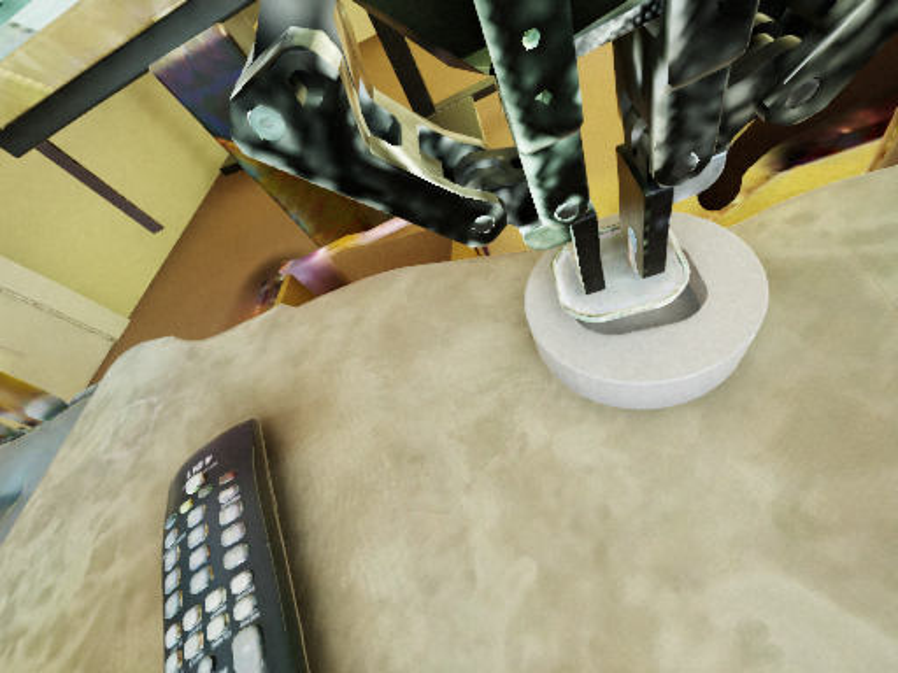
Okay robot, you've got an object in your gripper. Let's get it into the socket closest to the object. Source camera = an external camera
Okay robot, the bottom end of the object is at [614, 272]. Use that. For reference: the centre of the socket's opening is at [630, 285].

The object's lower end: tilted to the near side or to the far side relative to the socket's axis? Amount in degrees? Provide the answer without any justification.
far side, 5 deg

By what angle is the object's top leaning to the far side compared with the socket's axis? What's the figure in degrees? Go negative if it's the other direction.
-5

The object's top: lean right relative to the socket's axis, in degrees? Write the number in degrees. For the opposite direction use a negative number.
-2

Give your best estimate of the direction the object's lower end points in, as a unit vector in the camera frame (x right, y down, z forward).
[0.41, 0.42, 0.81]

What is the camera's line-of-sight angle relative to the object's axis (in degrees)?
34 deg

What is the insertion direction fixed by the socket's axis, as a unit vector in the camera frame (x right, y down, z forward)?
[0.37, 0.51, 0.78]

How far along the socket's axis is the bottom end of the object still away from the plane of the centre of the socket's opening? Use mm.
8.9 mm

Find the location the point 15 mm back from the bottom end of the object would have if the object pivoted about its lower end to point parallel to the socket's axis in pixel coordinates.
[614, 241]

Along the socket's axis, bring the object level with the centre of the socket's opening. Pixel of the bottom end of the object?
[614, 287]

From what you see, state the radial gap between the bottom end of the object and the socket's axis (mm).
5.3 mm
